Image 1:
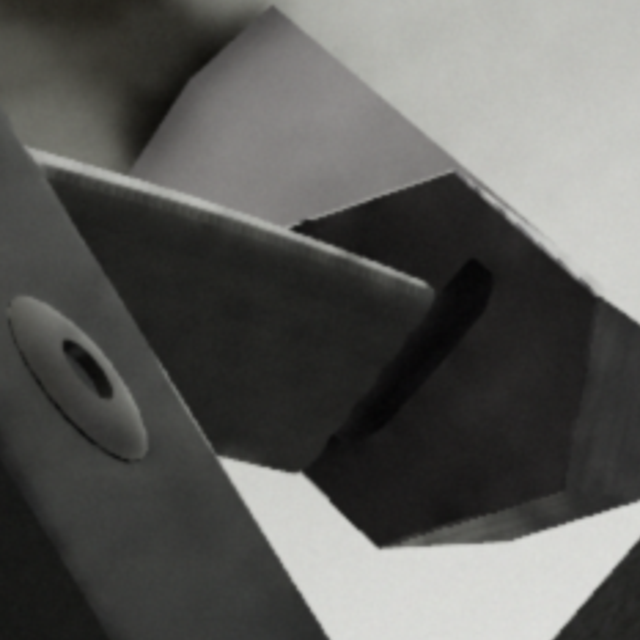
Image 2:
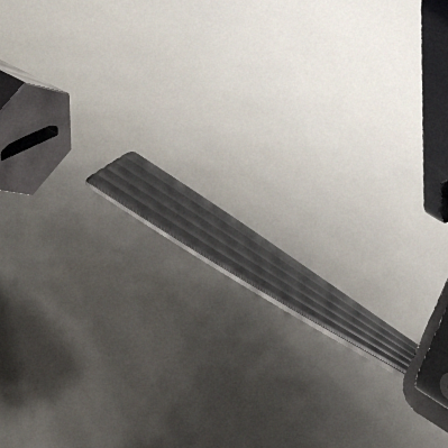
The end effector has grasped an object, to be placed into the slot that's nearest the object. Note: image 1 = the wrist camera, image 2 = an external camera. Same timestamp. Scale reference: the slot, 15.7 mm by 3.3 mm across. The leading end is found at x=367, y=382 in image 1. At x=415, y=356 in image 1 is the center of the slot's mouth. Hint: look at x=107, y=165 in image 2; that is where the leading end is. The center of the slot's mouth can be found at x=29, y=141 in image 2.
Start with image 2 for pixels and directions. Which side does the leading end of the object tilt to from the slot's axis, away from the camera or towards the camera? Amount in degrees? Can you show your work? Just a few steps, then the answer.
If it were straight, the object would be seen about 51° from end-on
It's seen about 62° from end-on
Its rear end leans 62 - 51 = 11° away from the camera, so its leading end points towards the camera
So: 11° towards

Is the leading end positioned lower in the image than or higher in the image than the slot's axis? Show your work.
Leading end at x=107, y=165, slot at x=29, y=141
Gap along the axis ≈ 21.3 mm
Pushed straight in, it lands at x=34, y=127
Its miss has a component of 14.0 px up in the image
Scale that way ≈ 4.86 px/mm
Offset = 14.0 / 4.86 = 2.9 mm
So: higher

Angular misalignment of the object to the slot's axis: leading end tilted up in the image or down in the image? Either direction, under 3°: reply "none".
up
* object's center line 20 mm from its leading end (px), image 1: x=228, y=338
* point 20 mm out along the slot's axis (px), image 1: x=357, y=337
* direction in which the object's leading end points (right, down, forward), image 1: [0.47, 0.26, 0.84]
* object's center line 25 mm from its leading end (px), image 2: x=203, y=228
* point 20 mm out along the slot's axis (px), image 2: x=97, y=176
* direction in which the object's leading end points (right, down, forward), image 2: [-0.79, -0.52, 0.32]
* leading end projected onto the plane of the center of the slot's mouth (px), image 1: x=428, y=397

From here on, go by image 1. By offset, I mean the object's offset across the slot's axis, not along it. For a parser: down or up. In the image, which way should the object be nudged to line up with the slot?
up

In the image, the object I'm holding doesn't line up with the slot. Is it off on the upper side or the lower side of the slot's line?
lower
